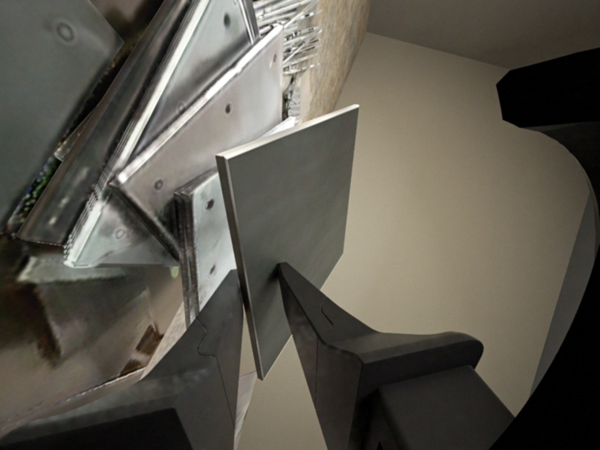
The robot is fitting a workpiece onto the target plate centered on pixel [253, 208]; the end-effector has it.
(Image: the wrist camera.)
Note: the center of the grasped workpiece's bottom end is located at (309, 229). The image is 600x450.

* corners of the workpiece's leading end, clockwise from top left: (213, 154), (353, 104), (339, 253), (257, 378)
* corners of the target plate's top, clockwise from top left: (187, 195), (295, 116), (278, 213), (202, 321)
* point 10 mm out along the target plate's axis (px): (266, 213)
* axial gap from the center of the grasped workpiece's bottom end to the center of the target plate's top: 43 mm
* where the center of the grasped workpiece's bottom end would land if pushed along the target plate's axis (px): (245, 205)

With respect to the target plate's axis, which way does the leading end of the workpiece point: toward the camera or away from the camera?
away

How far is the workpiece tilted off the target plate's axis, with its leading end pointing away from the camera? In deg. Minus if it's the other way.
17.0

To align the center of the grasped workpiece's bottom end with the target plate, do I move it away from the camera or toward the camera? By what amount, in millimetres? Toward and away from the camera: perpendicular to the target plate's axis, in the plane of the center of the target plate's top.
away, 16 mm

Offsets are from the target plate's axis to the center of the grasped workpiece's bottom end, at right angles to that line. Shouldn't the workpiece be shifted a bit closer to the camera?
No

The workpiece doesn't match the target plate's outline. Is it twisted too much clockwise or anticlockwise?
clockwise

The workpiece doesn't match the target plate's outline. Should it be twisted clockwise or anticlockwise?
anticlockwise

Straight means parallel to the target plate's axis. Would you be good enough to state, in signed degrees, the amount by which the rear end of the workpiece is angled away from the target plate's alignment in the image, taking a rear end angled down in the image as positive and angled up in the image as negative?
-4.0°

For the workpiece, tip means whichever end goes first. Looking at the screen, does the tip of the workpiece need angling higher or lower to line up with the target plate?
Higher
